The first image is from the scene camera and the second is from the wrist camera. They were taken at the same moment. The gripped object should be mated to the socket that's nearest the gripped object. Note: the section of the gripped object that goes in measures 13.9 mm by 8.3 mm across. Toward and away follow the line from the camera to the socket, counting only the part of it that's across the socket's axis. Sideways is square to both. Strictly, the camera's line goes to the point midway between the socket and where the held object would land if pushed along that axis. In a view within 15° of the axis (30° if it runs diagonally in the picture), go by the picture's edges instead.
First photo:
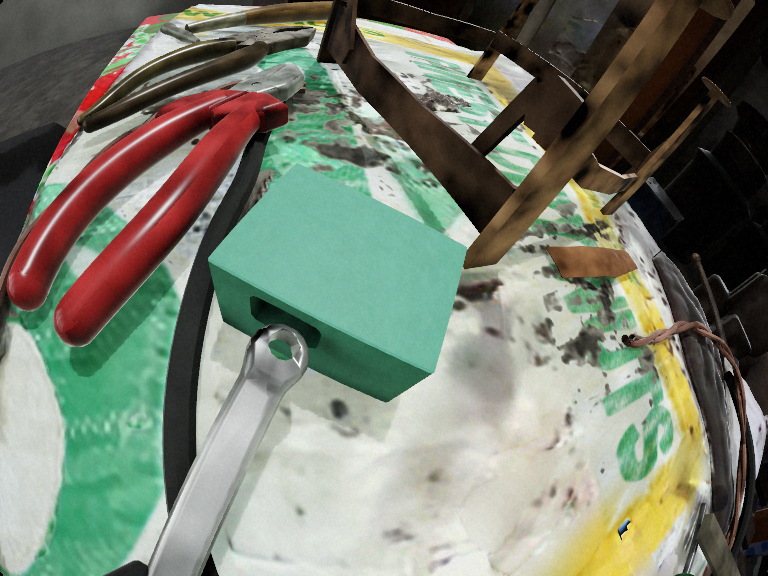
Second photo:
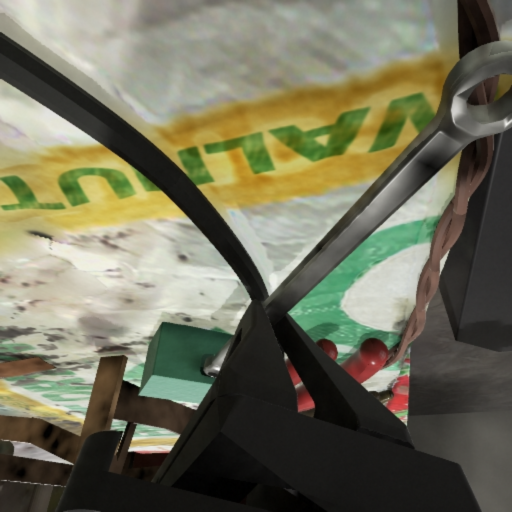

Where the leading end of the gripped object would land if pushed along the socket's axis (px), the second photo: (211, 372)
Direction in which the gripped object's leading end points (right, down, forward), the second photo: [-0.41, 0.54, 0.73]
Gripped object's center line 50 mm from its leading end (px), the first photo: (190, 530)
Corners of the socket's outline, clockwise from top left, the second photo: (202, 352), (232, 358), (231, 380), (199, 375)
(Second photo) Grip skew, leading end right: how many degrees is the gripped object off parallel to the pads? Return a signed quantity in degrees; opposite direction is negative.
0
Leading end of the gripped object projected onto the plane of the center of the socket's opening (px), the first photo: (295, 322)
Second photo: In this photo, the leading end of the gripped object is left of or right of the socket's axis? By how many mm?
Left, 3 mm
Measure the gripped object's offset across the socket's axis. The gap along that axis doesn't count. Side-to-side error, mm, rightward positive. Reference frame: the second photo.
-3 mm
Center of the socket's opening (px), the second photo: (216, 366)
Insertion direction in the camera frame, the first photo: [0.33, -0.74, 0.59]
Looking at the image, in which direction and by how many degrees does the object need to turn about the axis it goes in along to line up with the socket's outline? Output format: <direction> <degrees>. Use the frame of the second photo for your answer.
counterclockwise 10
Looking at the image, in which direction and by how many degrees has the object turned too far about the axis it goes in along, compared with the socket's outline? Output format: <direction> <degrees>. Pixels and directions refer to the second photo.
clockwise 10
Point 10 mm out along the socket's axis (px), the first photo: (264, 357)
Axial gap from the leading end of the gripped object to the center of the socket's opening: 3 mm
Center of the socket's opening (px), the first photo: (283, 323)
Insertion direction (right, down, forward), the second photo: [-0.41, 0.53, 0.74]
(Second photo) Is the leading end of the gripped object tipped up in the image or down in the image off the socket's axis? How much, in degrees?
Down, 1°
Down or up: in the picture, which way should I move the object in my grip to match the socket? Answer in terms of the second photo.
up
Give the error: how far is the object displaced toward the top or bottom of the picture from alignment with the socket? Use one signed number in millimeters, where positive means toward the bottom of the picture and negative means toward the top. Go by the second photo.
+4 mm
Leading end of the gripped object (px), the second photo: (212, 371)
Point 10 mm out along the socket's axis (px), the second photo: (222, 361)
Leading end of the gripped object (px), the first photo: (290, 331)
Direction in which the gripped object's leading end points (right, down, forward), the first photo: [0.33, -0.75, 0.57]
